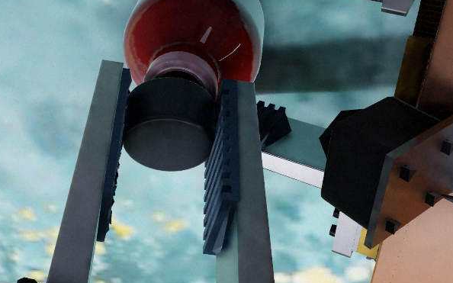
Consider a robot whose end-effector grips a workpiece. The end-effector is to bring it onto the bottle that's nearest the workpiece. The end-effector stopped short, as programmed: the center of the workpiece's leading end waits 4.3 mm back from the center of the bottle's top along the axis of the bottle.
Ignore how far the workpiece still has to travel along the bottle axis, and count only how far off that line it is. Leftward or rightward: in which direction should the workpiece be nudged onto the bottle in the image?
Rightward
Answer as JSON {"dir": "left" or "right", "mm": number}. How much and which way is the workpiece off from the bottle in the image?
{"dir": "left", "mm": 1.1}
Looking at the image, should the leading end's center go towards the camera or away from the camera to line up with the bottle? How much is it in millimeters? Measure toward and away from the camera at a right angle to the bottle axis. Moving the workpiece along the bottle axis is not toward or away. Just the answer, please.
towards, 2.7 mm
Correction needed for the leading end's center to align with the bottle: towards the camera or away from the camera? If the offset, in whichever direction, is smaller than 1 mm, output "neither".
towards
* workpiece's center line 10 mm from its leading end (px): (168, 135)
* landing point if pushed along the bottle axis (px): (173, 100)
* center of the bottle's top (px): (179, 93)
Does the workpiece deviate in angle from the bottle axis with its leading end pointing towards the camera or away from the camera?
towards
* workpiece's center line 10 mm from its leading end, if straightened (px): (164, 127)
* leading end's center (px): (170, 108)
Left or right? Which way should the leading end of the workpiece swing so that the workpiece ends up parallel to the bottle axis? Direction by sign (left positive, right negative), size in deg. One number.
-10
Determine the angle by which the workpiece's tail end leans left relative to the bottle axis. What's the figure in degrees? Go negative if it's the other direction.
-10
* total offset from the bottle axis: 2.9 mm
